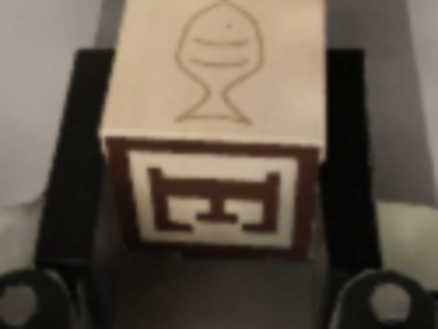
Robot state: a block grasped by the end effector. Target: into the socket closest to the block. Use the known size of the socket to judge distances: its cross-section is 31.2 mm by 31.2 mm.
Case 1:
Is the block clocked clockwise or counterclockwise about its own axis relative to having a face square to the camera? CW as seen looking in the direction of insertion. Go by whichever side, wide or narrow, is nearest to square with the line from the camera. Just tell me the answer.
clockwise
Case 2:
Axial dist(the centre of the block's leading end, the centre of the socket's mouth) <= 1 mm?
yes
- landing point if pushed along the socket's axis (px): (223, 179)
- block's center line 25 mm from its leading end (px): (220, 76)
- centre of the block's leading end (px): (223, 176)
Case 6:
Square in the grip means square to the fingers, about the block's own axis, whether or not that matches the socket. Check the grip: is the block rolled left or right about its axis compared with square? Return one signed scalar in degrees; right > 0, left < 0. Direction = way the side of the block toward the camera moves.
-1.8
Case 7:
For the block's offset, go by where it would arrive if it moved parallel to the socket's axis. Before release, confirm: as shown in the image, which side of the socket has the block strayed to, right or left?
Left
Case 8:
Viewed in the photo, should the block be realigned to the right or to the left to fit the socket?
Right
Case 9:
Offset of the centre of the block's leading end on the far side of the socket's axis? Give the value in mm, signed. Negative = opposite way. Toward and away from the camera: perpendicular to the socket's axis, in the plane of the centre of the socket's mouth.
-0.5
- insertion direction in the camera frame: [0.02, 0.72, 0.70]
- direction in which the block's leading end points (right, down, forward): [0.01, 0.70, 0.71]
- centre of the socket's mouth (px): (272, 176)
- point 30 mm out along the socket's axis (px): (274, 49)
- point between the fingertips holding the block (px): (221, 86)
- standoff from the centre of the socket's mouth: 0.7 mm
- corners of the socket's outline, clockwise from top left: (183, 103), (360, 104), (375, 262), (169, 258)
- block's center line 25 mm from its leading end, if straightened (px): (218, 73)
